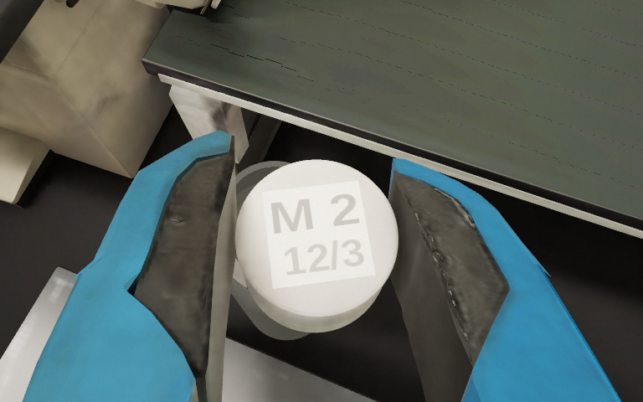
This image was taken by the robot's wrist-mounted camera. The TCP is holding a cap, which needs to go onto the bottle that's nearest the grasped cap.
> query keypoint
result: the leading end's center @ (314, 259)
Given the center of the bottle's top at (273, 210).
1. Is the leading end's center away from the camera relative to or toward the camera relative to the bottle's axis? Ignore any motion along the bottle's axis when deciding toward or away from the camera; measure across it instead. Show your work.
Leading end at (314, 259), bottle at (273, 210)
Gap along the axis ≈ 9.1 mm
Pushed straight on, it lands at (313, 266)
Its miss has a component of 59.1 px toward the camera
Scale that way ≈ 3.06 px/mm
Offset = 59.1 / 3.06 = 19.3 mm
So: toward
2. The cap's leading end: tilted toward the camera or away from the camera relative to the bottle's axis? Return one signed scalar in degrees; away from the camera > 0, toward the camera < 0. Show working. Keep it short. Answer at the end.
Leading end at (314, 259)
20 mm back along its center line: (316, 240)
If it were straight, that would be at (316, 239)
The difference has a component of 0.8 px toward the camera
At about 3.81 px/mm, that's 0.8 / 3.81 = 0.2 mm
Its back end leans asin(0.2 / 20) = 1° that way, so its leading end points away from the camera
So: 1
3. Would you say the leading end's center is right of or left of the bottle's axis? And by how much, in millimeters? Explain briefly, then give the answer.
Leading end at (314, 259), bottle at (273, 210)
Gap along the axis ≈ 9.1 mm
Pushed straight on, it lands at (313, 266)
Its miss has a component of 36.7 px right
Scale that way ≈ 3.19 px/mm
Offset = 36.7 / 3.19 = 11.5 mm
So: 11.5 mm right
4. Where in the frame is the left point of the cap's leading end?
(242, 264)
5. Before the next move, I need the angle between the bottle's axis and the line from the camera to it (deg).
20
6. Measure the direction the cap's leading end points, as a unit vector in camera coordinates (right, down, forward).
[-0.04, 0.35, 0.94]
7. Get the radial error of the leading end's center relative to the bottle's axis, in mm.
22.5
